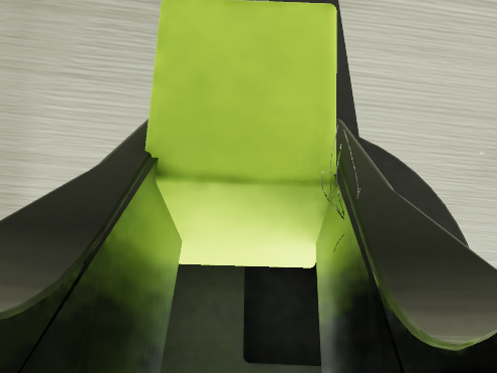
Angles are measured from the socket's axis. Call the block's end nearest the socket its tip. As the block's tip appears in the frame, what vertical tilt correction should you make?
Tip tilted down

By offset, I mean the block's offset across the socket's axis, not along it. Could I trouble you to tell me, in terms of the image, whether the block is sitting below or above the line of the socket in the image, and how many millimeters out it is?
Above, 5 mm

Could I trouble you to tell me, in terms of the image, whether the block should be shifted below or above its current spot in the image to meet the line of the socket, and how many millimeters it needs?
Below, 5 mm

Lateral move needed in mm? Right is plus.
20 mm

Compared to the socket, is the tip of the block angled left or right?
Right.

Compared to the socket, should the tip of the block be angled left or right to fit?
Left.
